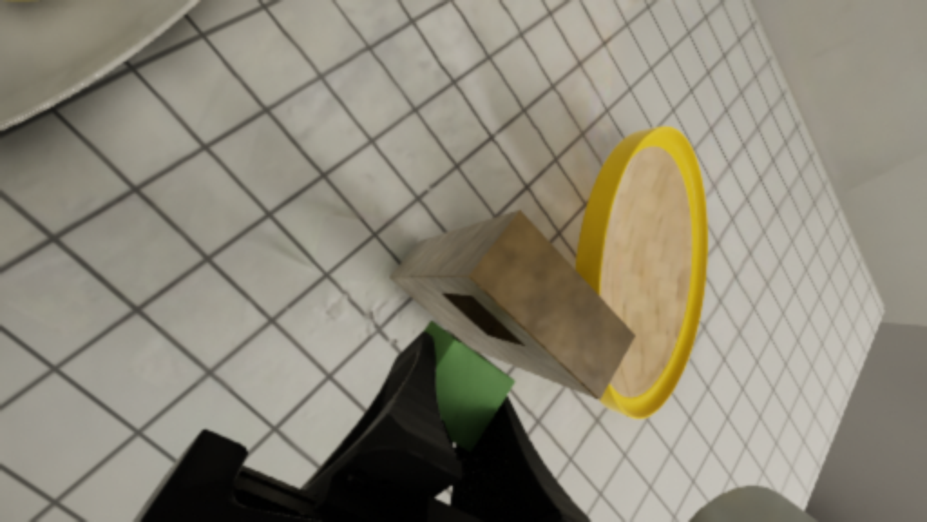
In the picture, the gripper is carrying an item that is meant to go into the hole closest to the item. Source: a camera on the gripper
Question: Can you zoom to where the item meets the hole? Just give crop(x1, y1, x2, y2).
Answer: crop(370, 240, 560, 430)
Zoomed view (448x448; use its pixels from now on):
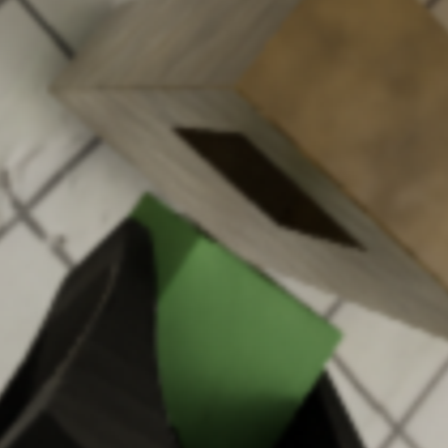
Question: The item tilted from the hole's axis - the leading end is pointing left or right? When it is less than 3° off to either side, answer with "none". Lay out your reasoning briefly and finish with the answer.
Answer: Leading end at [238, 256]
20 mm back along its center line: [176, 349]
If it were straight, that would be at [172, 348]
The difference has a component of 3.7 px right
At about 5.61 px/mm, that's 3.7 / 5.61 = 0.7 mm
Its tail end leans asin(0.7 / 20) = 2° that way, so its leading end points left
Answer: none
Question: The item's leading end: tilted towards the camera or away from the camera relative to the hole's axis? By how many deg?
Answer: 9° towards
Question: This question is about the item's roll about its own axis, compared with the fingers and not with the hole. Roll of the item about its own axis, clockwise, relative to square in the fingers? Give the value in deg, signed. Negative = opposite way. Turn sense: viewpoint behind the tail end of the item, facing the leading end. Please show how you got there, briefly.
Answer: Across its leading end, its midline runs from [169, 208] to [302, 301]
Square in the fingers, that would run from [170, 209] to [302, 301]
So it's rolled about 1° counterclockwise
Answer: -1
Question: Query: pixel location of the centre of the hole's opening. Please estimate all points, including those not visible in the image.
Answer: [262, 185]
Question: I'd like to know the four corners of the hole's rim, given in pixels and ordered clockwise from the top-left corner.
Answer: [166, 125], [241, 132], [371, 254], [278, 226]
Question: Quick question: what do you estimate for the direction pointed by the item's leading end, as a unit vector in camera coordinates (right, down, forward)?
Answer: [0.57, -0.81, 0.16]
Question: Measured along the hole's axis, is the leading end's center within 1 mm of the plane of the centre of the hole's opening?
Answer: no
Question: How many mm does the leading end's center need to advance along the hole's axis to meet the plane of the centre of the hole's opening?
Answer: 14.0 mm
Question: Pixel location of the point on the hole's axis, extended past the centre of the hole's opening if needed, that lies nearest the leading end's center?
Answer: [219, 244]
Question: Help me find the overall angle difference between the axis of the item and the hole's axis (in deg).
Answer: 9
